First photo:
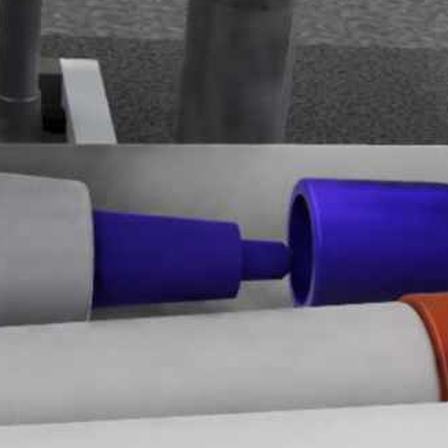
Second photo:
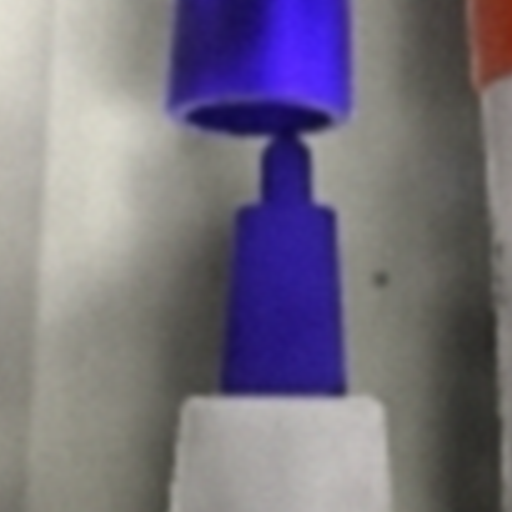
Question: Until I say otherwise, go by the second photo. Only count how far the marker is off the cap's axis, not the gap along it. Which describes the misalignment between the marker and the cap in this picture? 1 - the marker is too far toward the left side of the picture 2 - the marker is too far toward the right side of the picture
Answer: 2
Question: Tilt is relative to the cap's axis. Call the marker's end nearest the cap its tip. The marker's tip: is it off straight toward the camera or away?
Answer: Away, by 2.0°.
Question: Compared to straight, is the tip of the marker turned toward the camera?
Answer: No
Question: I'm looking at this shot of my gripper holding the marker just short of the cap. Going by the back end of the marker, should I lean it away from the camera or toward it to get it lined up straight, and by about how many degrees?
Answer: Away from the camera, 2.0°
